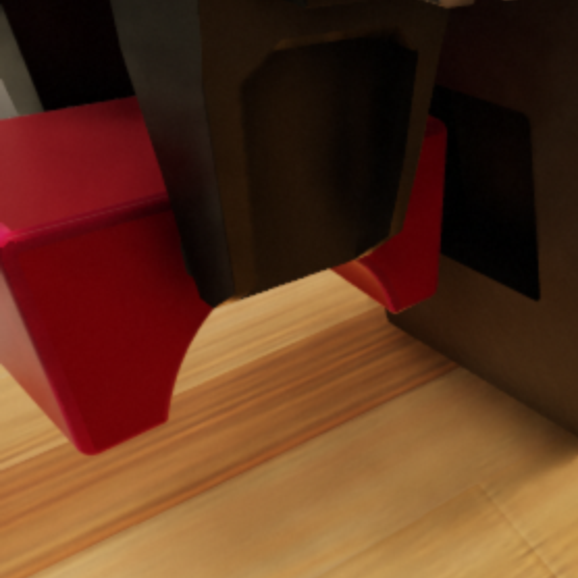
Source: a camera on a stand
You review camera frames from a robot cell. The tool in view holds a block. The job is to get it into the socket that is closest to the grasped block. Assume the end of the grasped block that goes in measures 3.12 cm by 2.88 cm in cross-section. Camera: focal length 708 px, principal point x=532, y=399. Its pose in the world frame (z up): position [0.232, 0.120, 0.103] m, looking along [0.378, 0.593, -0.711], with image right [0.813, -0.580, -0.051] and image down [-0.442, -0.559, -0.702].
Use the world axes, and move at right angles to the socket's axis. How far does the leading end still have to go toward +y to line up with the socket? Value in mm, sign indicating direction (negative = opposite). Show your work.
Move toward the bottom of the picture ≈ 7.2 mm, along [0.12, -0.54, -0.83]
Move away from the viewer ≈ -12.9 mm, along [-0.18, 0.81, -0.55]
y: 7.2 × -0.54 + -12.9 × 0.81 = -14.3 mm
Answer: -14.3

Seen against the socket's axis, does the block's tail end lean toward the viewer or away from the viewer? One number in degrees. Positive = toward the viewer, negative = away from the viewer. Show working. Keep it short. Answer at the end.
If it were straight, the block would be seen about 60° from end-on
It's seen about 54° from end-on
Its tail end leans 60 - 54 = 6° toward the viewer, so its leading end points away from the viewer
Answer: 6

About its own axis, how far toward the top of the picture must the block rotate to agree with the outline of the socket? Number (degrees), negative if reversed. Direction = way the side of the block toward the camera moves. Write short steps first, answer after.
Across its leading end, its midline runs from x=386, y=260 to x=387, y=88
Matched to the socket, that would run from x=392, y=264 to x=380, y=86
So it's rolled about 6° toward the bottom of the picture
Answer: 6

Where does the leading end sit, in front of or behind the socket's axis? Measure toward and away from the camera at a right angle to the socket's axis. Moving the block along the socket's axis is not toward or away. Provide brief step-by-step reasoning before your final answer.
Leading end at x=386, y=182, socket at x=467, y=190
Gap along the axis ≈ 5.1 mm
Pushed straight in, it lands at x=409, y=170
Its miss has a component of 42.0 px away from the viewer
Scale that way ≈ 3.26 px/mm
Offset = 42.0 / 3.26 = 12.9 mm
Answer: behind

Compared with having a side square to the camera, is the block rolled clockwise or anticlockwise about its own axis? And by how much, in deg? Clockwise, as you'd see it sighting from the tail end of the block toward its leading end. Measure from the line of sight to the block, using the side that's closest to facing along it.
32° clockwise

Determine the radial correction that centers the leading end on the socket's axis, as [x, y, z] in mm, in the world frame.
[3.2, -14.4, 1.1]

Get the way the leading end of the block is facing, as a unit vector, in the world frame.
[0.96, 0.24, -0.17]

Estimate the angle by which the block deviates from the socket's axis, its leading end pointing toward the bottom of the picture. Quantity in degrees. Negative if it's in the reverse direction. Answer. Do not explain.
7

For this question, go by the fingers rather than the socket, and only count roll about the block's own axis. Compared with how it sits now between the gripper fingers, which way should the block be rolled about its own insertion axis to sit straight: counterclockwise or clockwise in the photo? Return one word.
counterclockwise
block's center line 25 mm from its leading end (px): x=256, y=223
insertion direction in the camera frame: [0.67, -0.55, 0.50]
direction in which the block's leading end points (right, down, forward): [0.65, -0.44, 0.63]
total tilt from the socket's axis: 10°
